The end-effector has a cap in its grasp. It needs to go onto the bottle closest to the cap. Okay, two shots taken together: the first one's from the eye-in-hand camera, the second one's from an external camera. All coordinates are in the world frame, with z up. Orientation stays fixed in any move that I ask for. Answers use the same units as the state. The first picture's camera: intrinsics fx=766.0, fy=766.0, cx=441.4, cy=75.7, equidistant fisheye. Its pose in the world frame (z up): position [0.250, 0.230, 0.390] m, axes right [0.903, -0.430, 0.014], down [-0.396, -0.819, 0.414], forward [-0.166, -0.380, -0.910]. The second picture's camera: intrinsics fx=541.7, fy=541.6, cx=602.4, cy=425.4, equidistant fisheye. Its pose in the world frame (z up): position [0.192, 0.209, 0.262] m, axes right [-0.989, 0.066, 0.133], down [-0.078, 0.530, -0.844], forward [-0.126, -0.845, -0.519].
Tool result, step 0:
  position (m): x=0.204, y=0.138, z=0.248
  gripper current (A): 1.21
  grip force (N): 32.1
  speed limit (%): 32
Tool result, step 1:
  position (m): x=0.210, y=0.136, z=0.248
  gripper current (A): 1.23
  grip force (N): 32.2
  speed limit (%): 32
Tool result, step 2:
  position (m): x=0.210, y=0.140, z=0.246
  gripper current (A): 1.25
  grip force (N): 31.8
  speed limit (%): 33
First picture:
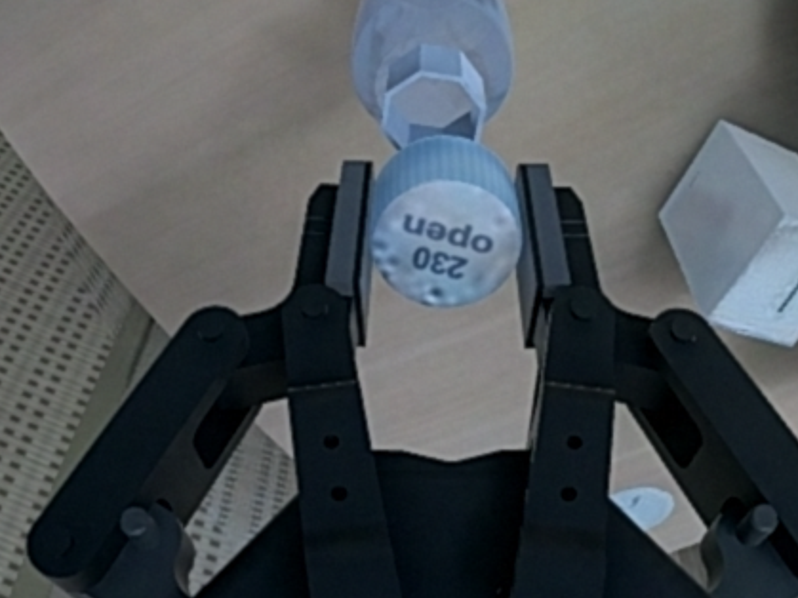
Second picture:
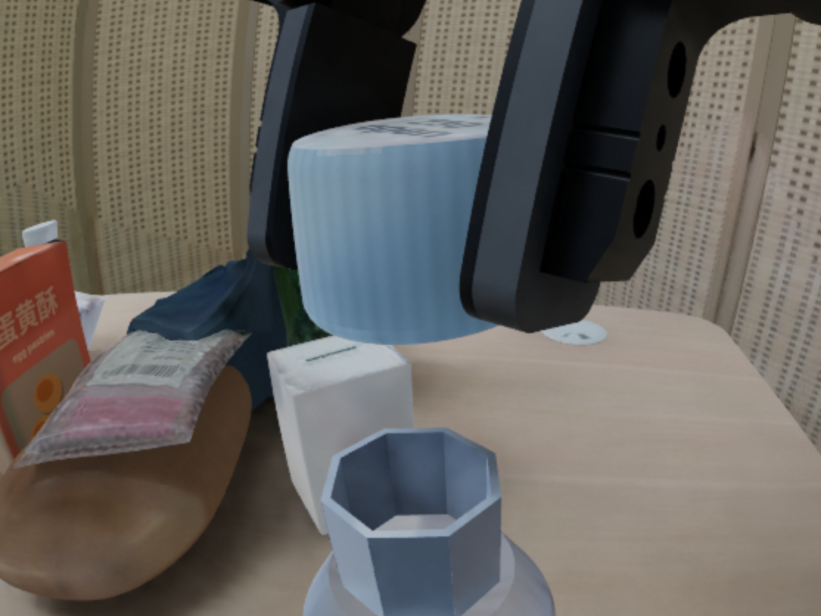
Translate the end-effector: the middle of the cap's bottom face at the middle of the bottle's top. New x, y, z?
x=0.211, y=0.148, z=0.219
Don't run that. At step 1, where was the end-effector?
x=0.210, y=0.136, z=0.248
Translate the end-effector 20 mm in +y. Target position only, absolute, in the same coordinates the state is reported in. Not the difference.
x=0.210, y=0.160, z=0.246
